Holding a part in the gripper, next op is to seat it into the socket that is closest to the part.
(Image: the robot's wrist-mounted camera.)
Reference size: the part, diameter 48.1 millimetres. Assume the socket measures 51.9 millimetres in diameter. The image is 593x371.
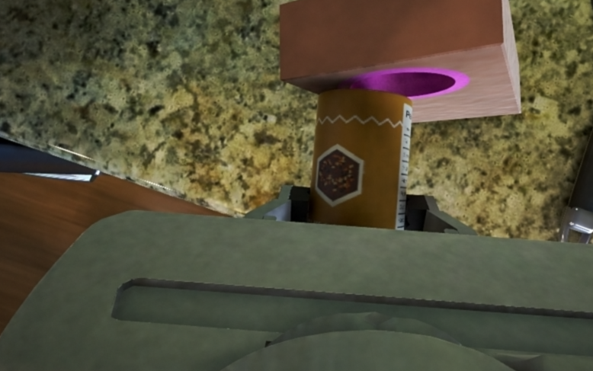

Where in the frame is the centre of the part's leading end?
(364, 100)
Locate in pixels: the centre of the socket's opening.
(401, 86)
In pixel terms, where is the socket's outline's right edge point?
(454, 83)
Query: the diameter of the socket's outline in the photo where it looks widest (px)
105
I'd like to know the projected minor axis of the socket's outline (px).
25
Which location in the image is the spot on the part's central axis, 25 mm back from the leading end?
(361, 148)
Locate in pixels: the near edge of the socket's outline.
(404, 72)
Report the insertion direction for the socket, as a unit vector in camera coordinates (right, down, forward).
[-0.02, -1.00, 0.06]
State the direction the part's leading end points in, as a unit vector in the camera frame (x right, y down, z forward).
[0.08, -0.99, 0.06]
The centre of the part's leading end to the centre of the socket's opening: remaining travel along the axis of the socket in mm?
6.0 mm
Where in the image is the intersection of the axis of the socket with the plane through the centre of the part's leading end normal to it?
(401, 98)
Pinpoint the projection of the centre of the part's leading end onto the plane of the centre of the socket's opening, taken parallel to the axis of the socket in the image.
(364, 88)
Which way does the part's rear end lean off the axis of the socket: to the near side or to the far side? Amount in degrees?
1° to the near side
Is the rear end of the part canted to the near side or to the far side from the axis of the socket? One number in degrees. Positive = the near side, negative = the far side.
1
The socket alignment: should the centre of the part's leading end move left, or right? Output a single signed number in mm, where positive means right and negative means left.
18.7
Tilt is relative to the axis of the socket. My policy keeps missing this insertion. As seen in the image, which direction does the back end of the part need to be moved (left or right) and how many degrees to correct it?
Right, 5 degrees
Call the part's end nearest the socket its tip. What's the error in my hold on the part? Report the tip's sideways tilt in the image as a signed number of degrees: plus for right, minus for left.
5°
